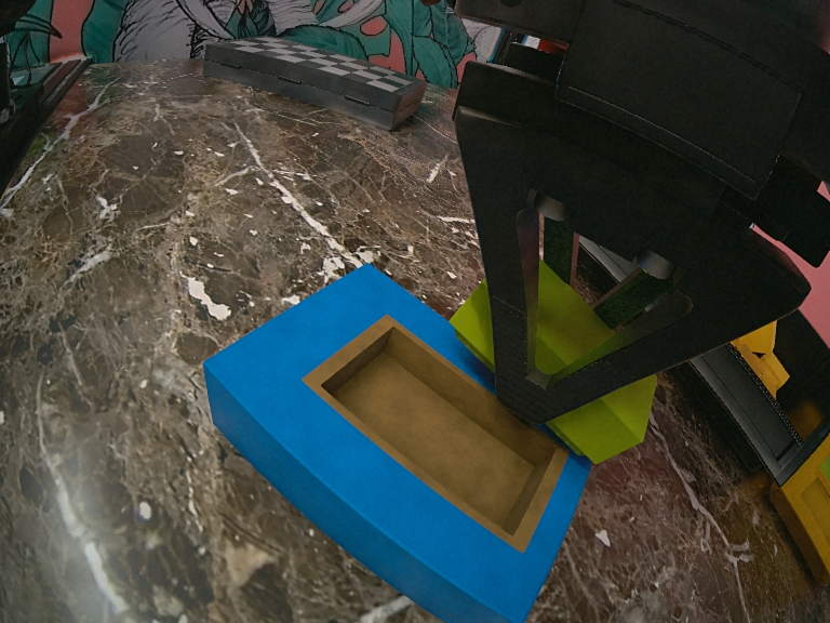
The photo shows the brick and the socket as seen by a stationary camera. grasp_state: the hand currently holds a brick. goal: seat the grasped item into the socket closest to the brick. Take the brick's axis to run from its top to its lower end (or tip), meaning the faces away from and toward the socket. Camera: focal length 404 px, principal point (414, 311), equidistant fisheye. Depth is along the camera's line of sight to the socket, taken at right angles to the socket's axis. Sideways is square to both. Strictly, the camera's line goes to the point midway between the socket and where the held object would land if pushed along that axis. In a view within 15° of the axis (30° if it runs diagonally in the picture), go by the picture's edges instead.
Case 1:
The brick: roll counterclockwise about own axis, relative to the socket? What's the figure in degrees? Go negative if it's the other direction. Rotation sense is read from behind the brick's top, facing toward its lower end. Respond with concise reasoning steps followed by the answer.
Across its lower end, its midline runs from (471, 313) to (593, 432)
Matched to the socket, that would run from (470, 314) to (594, 431)
So it's rolled about 1° clockwise
Answer: -1
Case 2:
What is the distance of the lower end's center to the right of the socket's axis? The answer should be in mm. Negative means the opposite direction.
11.4
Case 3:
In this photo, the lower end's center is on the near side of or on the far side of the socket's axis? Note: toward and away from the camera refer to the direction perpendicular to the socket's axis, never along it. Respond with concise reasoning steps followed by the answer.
Lower end at (534, 374), socket at (447, 422)
Gap along the axis ≈ 10.4 mm
Pushed straight in, it lands at (519, 392)
Its miss has a component of 69.1 px to the far side
Scale that way ≈ 2.31 px/mm
Offset = 69.1 / 2.31 = 29.9 mm
Answer: far side
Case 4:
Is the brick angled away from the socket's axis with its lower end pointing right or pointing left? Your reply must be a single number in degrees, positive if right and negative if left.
-9
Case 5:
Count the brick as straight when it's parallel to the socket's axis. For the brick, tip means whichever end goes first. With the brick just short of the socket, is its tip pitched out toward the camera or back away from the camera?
Back away from the camera
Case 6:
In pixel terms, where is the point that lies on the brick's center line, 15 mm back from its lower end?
(564, 351)
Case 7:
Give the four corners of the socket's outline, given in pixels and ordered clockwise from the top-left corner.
(319, 385), (393, 325), (556, 448), (513, 536)
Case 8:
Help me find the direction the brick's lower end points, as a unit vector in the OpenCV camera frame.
[-0.41, 0.57, 0.71]
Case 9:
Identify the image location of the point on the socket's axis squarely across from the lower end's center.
(461, 404)
